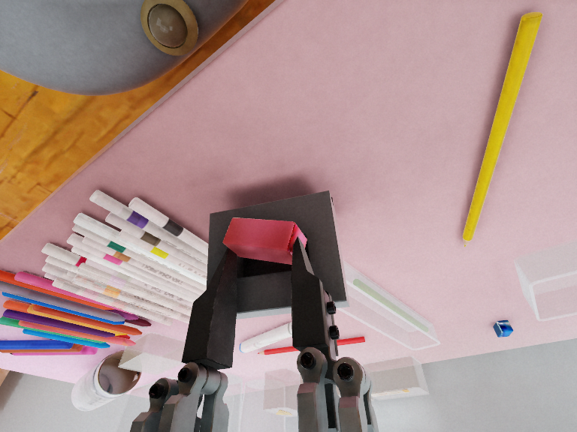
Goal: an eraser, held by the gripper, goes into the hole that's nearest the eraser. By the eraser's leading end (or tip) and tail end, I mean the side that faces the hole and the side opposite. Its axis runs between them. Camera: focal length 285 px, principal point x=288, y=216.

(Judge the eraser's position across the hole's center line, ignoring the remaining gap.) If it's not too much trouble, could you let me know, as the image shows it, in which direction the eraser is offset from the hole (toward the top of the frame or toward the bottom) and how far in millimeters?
Toward the top of the frame, 2.0 mm
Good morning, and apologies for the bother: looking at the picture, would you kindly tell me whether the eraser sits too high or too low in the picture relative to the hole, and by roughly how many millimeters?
Too high, by 2.0 mm
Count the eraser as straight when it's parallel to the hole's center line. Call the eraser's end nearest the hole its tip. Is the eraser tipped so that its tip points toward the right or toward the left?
Its tip points toward the right.
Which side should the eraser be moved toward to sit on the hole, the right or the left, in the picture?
left
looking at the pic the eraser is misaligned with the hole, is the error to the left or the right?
to the right
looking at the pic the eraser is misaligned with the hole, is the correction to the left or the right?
to the left
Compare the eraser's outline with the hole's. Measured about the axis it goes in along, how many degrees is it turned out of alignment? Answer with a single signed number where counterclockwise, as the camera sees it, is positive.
-19 degrees
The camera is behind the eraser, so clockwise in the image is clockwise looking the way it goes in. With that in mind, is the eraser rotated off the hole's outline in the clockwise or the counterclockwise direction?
It's rotated off in the clockwise direction.
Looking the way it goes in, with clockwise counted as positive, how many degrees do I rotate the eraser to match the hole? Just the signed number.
-19
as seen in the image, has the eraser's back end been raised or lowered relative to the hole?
it's been raised.
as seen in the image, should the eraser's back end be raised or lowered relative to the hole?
it should be lowered.
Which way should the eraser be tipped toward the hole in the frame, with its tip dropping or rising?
rising
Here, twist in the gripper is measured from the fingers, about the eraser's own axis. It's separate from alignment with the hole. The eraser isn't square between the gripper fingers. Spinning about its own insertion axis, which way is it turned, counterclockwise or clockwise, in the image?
clockwise
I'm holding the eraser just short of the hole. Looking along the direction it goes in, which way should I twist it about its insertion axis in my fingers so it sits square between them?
Counterclockwise
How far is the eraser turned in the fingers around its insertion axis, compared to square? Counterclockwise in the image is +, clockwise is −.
-20°
